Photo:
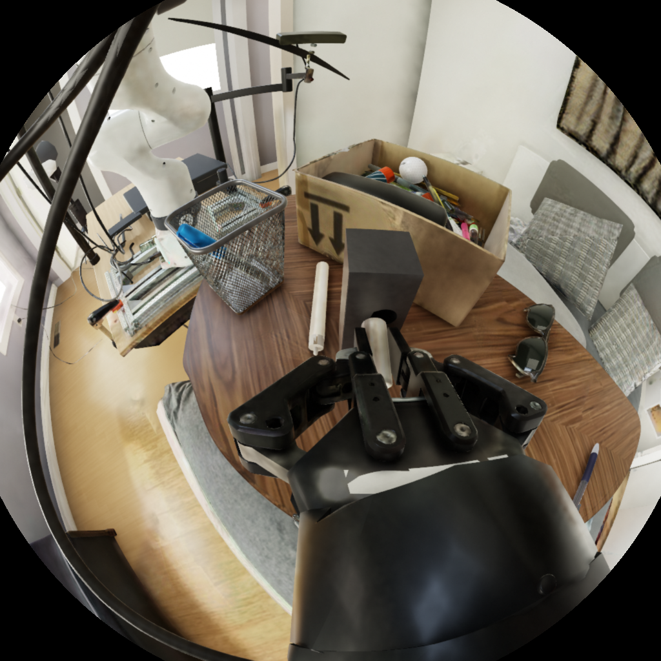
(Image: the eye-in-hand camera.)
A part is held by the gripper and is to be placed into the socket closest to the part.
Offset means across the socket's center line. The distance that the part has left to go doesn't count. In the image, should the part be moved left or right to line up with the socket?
Right
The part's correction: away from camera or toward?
Toward the camera.
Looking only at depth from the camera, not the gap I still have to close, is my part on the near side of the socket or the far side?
It's on the far side.
